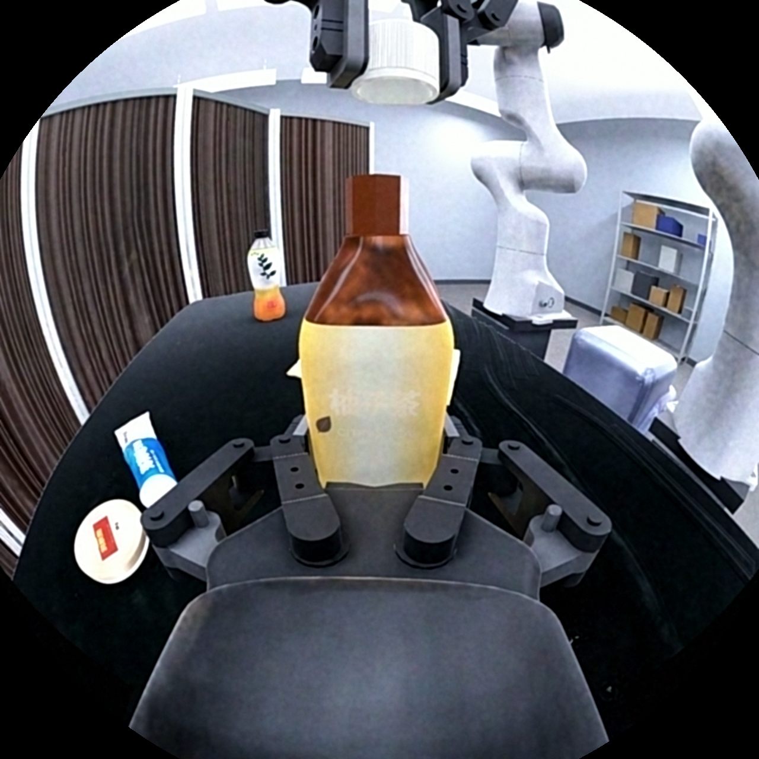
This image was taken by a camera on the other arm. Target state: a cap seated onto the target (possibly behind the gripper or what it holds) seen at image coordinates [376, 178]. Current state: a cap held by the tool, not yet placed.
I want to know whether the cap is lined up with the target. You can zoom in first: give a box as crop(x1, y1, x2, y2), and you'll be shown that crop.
crop(290, 10, 520, 240)
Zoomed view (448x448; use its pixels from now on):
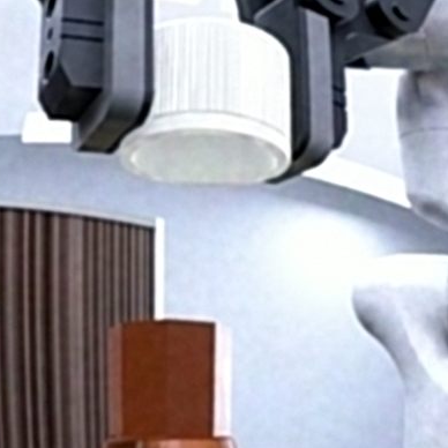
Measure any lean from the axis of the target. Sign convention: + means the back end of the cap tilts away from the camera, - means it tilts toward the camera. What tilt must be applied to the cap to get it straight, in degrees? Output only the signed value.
+2
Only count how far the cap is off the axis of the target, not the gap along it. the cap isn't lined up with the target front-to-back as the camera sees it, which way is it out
forward, toward the camera
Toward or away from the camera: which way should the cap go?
Away from the camera
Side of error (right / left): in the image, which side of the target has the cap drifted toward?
Right
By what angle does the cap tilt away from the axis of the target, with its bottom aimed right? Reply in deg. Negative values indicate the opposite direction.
-1
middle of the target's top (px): x=169, y=327
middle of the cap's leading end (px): x=204, y=160
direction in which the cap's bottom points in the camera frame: [-0.02, 0.84, 0.54]
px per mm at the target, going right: 5.3
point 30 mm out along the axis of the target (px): x=169, y=191
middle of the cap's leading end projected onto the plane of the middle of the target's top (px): x=204, y=318
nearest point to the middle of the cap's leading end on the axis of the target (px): x=169, y=184
